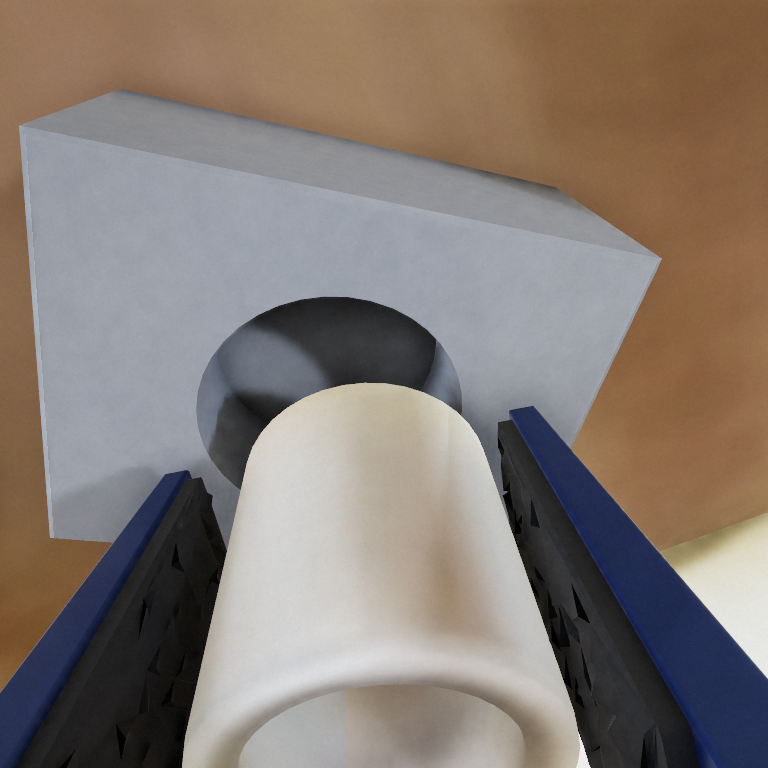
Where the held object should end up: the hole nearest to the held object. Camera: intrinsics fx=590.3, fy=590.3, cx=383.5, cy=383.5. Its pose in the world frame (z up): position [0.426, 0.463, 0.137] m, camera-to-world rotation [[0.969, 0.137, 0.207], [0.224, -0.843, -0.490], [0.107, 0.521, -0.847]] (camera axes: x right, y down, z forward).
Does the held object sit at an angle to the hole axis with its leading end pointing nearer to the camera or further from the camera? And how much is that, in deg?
further, 0.8°
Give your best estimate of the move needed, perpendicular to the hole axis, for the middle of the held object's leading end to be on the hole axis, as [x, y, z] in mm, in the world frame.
[-8.4, 11.9, 0.0]
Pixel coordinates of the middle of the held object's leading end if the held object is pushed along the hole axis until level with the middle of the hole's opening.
(366, 479)
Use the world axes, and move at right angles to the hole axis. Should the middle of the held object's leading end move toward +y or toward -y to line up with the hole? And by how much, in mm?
+y, 12 mm
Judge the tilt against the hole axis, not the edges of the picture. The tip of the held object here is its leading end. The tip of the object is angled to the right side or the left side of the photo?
It is angled to the right side.
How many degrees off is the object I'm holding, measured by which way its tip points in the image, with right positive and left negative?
2.6°
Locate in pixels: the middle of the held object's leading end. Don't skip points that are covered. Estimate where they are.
(367, 483)
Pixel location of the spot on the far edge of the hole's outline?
(343, 515)
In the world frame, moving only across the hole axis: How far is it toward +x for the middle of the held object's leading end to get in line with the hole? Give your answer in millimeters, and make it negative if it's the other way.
-8
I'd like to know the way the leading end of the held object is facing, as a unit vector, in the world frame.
[0.05, 0.00, -1.00]
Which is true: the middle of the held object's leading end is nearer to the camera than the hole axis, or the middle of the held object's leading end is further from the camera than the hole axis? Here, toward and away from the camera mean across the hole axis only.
further
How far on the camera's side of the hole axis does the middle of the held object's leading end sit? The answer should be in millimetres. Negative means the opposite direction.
-14
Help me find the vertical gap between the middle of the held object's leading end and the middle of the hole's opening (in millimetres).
1 mm
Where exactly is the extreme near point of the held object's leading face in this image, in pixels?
(359, 380)
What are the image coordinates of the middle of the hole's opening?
(332, 418)
